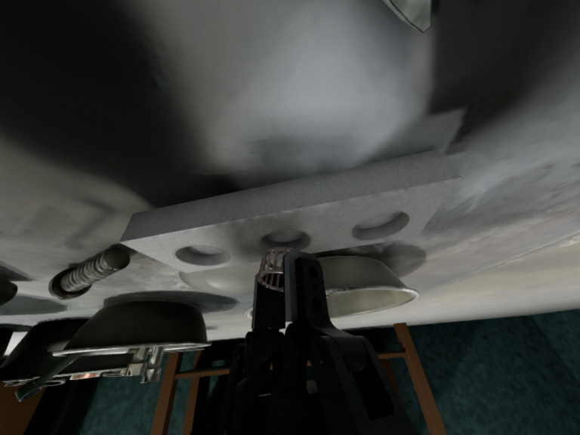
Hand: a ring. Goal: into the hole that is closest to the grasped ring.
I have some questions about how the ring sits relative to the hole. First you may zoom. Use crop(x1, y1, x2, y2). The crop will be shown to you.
crop(230, 200, 330, 300)
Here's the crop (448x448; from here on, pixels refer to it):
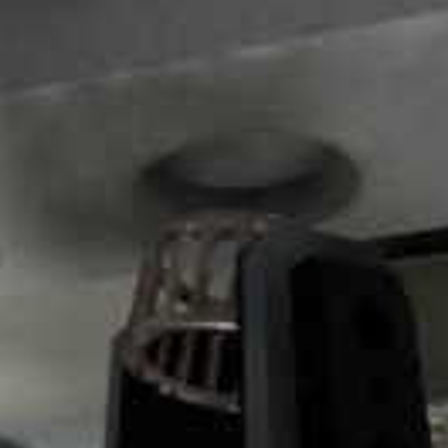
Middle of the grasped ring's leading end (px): (249, 264)
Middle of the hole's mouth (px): (248, 192)
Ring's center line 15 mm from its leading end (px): (236, 355)
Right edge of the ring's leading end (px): (354, 274)
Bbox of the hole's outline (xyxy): [132, 134, 362, 240]
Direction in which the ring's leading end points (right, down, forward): [0.12, -0.76, 0.64]
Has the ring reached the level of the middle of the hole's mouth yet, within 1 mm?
No
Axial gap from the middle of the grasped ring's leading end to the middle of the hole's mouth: 11.6 mm
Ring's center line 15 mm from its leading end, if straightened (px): (255, 359)
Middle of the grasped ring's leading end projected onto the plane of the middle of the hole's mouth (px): (245, 198)
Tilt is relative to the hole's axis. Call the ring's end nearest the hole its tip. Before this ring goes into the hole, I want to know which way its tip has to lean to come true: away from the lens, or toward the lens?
Toward the lens
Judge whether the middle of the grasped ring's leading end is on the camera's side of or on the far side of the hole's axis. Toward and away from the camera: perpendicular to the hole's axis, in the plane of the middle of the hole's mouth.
Far side
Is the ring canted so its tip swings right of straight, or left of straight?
Right
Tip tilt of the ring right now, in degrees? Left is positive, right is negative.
-11°
